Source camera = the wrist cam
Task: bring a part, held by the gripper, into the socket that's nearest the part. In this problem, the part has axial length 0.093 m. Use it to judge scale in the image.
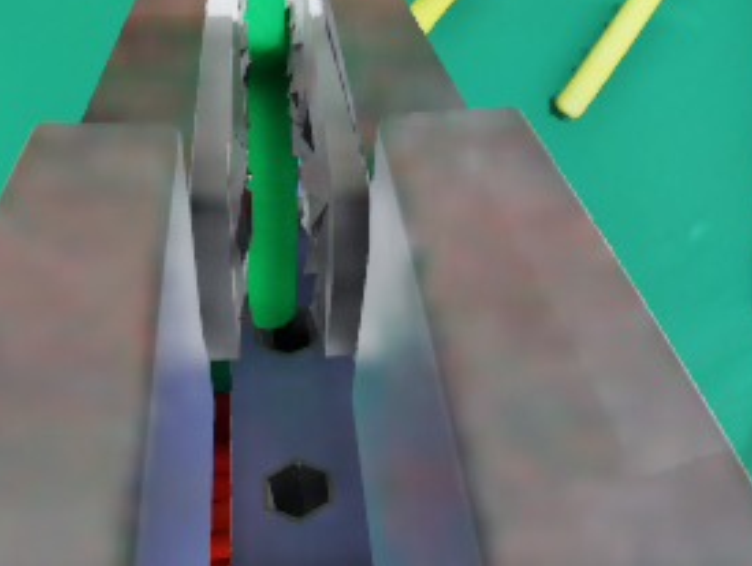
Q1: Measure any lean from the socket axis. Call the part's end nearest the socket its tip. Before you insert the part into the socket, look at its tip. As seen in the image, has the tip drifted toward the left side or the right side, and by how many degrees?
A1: The left side, 5.0 degrees
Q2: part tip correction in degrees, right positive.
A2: 5.0
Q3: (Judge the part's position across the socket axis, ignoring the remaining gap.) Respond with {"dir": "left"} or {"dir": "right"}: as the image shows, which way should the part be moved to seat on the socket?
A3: {"dir": "right"}
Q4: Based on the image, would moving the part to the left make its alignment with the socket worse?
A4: Yes
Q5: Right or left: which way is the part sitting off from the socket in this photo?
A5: left
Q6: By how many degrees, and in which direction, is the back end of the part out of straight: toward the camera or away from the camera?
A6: 3.2°, away from the camera
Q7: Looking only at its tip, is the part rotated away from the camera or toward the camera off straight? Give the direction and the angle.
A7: Toward the camera, 3.2°
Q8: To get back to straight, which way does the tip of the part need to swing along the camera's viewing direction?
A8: Away from the camera
